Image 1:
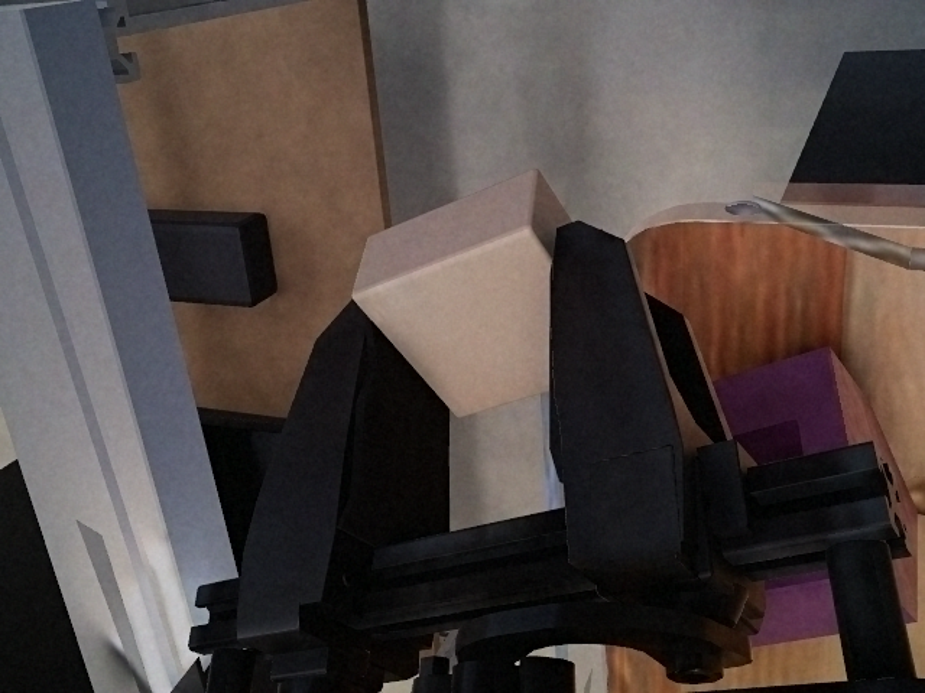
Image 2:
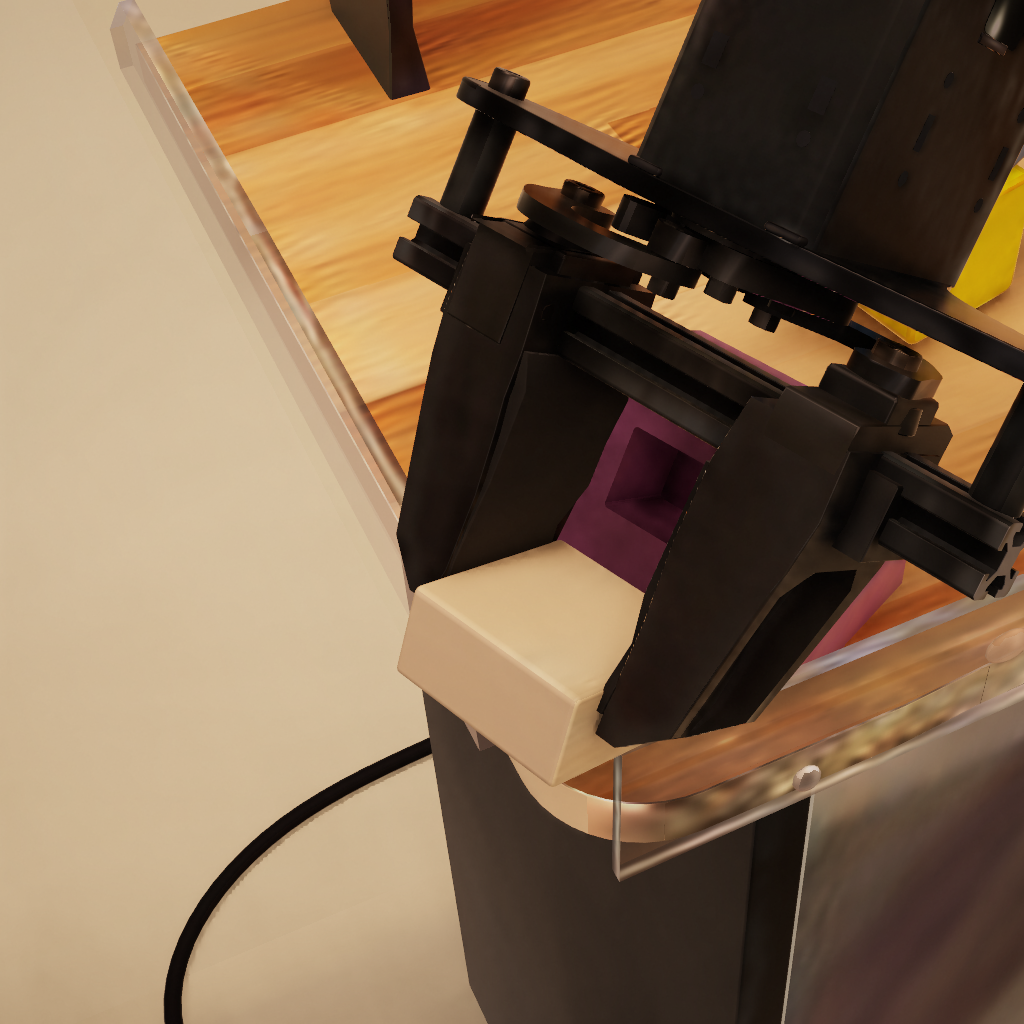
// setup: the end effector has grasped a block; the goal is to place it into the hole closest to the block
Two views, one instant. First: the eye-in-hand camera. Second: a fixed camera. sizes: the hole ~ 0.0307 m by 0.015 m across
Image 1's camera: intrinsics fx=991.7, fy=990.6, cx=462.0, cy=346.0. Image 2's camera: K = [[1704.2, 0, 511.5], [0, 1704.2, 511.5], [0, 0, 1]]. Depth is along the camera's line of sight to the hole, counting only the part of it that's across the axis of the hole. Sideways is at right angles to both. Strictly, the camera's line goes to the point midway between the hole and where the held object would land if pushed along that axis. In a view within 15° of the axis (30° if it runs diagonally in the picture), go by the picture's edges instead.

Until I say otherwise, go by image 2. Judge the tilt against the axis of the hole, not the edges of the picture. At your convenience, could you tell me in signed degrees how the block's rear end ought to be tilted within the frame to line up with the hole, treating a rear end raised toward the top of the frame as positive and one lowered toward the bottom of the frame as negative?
+4.4°
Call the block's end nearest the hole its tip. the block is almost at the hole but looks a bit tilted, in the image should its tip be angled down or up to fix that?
its tip should be angled down.
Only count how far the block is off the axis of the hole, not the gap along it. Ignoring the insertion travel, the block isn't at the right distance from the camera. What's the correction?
Move it farther from the camera.
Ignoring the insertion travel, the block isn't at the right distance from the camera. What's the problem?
It's too close to the camera.
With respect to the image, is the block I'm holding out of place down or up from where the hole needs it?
down
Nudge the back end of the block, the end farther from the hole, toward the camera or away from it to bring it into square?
Toward the camera
